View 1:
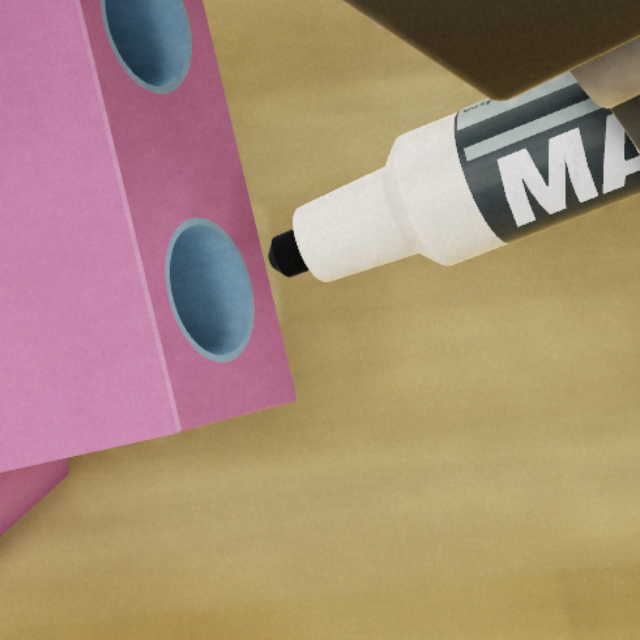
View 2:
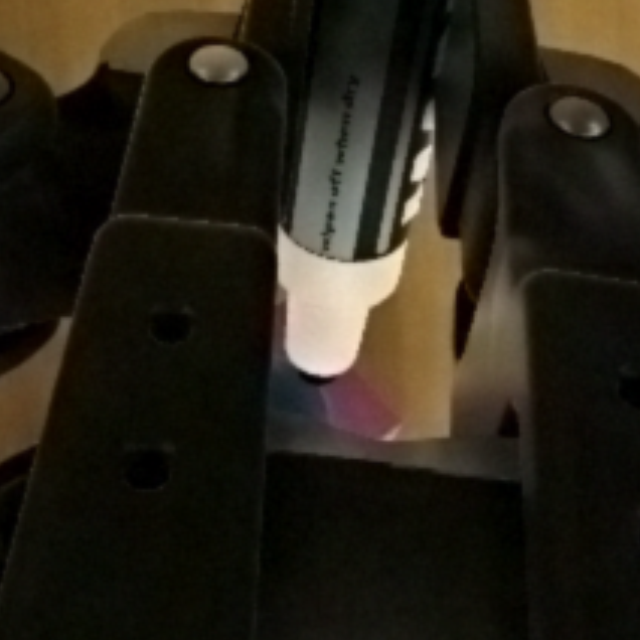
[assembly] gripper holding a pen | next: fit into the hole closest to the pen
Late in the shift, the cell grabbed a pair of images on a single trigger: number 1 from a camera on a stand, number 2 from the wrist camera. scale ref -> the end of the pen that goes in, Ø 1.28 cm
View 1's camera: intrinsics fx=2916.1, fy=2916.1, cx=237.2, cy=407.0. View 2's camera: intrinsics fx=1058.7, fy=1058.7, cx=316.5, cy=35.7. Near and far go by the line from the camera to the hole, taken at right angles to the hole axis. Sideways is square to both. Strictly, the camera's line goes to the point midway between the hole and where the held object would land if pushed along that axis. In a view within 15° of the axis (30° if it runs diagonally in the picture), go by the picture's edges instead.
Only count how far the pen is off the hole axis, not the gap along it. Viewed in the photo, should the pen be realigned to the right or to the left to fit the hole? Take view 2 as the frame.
Left
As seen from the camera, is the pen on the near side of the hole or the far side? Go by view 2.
near
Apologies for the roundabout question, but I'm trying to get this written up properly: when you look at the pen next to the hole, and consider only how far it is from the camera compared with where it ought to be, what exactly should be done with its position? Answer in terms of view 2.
Move it farther from the camera
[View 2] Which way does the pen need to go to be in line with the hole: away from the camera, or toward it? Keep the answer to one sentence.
It needs to go away from the camera.
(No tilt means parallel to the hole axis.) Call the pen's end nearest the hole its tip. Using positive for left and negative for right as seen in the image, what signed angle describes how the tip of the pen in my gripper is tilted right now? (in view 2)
-14°
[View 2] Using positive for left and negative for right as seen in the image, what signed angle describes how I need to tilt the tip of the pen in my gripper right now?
14°
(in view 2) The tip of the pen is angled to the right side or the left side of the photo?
It is angled to the right side.
